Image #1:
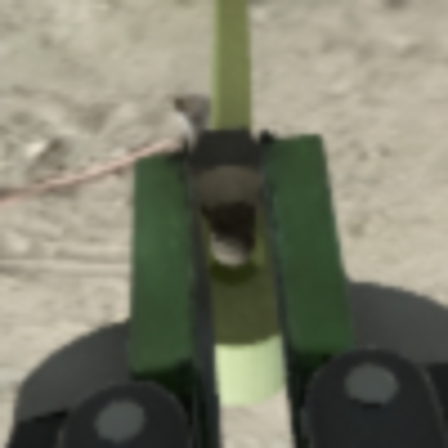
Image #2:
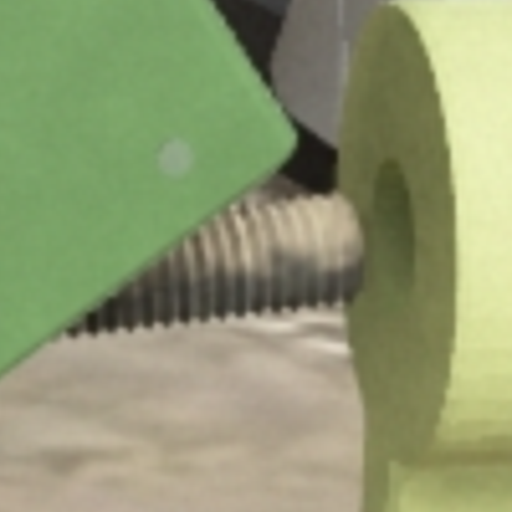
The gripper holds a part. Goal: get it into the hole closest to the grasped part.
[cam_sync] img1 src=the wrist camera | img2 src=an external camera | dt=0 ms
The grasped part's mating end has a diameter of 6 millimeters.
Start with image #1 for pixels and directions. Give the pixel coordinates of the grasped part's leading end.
(233, 245)

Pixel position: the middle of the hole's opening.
(232, 252)

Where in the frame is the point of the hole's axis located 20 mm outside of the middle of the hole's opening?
(231, 204)

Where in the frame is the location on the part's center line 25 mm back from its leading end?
(227, 165)

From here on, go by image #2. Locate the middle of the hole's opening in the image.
(392, 239)

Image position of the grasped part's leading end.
(352, 247)

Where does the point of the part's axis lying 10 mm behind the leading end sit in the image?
(169, 269)

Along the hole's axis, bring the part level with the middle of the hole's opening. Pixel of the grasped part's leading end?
(391, 246)

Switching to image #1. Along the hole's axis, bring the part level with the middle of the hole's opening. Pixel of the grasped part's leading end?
(233, 250)

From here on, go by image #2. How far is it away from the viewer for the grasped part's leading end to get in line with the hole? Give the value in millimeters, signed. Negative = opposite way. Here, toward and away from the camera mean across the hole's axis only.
0

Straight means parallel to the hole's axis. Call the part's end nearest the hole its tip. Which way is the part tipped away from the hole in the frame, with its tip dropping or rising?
rising

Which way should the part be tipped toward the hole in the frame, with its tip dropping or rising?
dropping

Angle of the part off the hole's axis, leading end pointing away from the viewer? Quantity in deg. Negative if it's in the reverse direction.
-1

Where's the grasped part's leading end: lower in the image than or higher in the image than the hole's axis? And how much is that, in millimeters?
0 mm

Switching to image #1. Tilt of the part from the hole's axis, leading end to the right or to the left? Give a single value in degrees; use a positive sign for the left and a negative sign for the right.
-1
